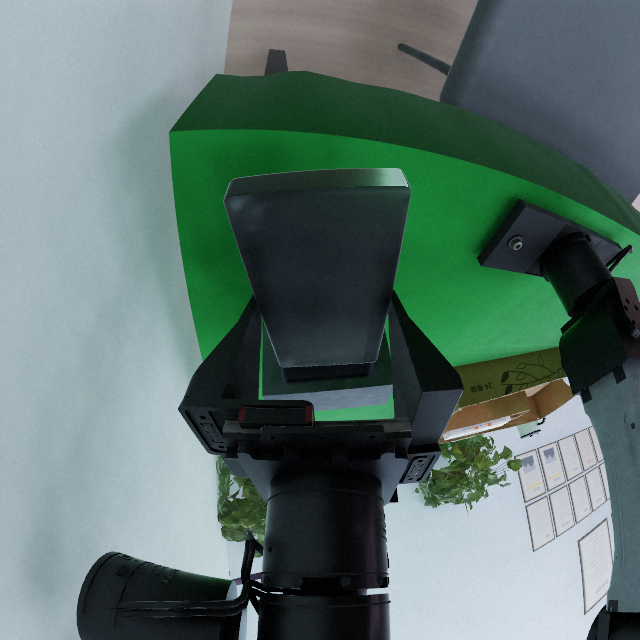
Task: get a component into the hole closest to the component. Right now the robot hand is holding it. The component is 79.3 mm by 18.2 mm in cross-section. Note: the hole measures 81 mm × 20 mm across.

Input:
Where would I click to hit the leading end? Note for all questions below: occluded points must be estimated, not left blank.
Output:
(327, 356)
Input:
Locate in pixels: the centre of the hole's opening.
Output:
(327, 369)
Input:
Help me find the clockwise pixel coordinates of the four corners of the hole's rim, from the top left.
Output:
(280, 362), (372, 354), (375, 375), (281, 383)
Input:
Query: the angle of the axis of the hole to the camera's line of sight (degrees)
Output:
24
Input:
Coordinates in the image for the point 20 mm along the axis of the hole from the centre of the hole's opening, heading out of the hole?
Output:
(327, 358)
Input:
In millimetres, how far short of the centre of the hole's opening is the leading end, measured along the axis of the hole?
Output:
18 mm
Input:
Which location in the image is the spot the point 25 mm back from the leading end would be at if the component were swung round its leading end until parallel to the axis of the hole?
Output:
(327, 341)
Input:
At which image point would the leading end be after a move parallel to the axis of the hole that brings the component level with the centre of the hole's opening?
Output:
(328, 365)
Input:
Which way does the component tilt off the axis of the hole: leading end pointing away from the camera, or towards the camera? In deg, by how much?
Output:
0 deg
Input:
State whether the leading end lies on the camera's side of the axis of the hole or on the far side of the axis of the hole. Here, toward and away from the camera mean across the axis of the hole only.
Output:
Far side
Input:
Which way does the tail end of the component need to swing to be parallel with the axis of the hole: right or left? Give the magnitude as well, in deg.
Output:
1 deg right
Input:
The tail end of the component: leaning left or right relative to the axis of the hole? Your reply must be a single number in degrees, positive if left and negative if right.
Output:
+1
